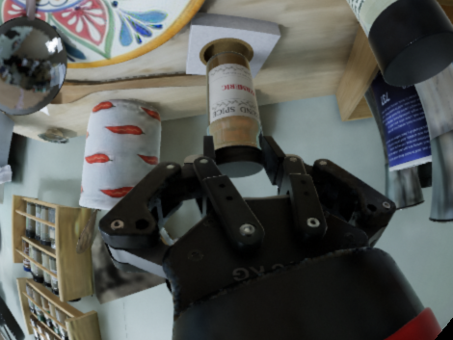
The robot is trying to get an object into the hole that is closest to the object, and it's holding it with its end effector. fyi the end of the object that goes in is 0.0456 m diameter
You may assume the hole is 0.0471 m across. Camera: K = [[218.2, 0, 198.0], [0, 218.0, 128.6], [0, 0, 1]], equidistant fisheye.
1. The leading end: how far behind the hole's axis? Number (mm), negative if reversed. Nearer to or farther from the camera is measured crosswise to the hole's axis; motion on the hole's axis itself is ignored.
9.1

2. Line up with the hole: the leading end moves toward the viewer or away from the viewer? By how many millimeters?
9.1 mm toward

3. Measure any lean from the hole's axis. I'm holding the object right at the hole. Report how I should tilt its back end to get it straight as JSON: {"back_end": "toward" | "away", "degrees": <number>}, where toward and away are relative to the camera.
{"back_end": "away", "degrees": 11}
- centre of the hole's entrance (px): (226, 55)
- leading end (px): (227, 66)
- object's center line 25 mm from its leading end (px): (229, 84)
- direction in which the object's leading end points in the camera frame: [0.01, -0.87, 0.49]
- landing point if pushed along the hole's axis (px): (227, 60)
